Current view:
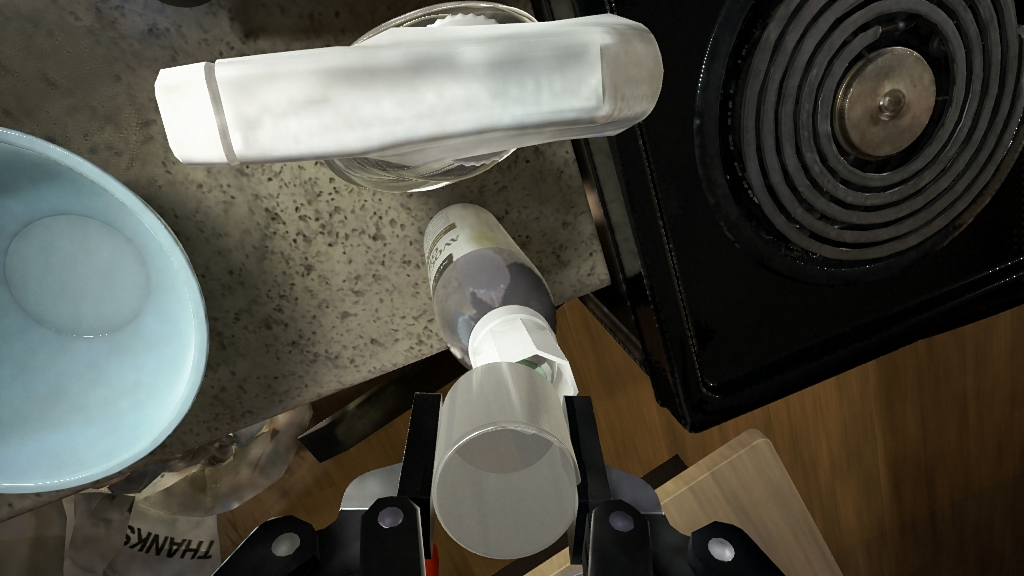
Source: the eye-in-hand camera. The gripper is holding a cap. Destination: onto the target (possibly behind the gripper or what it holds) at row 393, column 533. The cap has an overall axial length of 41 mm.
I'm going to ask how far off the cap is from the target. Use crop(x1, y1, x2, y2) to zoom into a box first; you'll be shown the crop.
crop(280, 266, 590, 576)
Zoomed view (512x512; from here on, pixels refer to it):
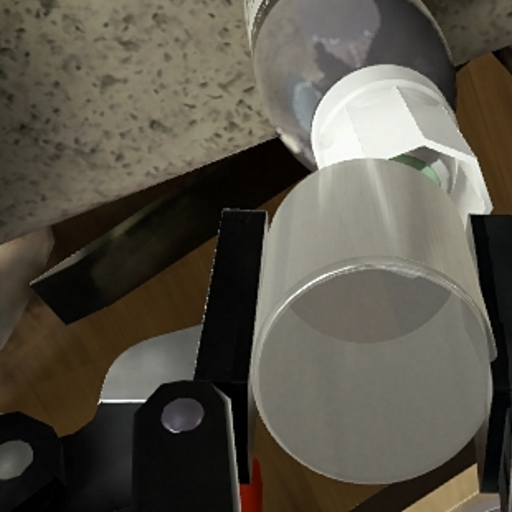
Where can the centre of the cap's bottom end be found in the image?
(367, 254)
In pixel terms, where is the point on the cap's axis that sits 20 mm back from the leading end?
(370, 306)
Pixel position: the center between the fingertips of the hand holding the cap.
(368, 249)
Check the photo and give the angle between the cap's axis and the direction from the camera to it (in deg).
23.1 degrees
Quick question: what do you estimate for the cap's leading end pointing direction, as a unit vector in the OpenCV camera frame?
[-0.04, -0.18, 0.98]
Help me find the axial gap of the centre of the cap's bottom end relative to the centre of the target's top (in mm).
13.7 mm
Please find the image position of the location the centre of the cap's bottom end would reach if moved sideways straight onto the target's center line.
(434, 247)
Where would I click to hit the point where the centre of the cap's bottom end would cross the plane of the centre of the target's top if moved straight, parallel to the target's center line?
(355, 217)
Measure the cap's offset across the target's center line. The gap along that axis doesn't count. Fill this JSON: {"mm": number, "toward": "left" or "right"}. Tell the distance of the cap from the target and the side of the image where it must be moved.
{"mm": 11.6, "toward": "right"}
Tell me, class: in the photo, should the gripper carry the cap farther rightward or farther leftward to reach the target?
It should carry it farther rightward.
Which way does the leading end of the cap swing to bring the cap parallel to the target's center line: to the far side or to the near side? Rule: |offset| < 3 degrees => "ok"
Near side
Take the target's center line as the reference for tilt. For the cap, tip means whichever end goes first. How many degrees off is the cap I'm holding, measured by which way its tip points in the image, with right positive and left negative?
5.1°
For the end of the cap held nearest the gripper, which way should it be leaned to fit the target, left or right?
right
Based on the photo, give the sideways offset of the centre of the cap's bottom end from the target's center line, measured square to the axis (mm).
12.2 mm
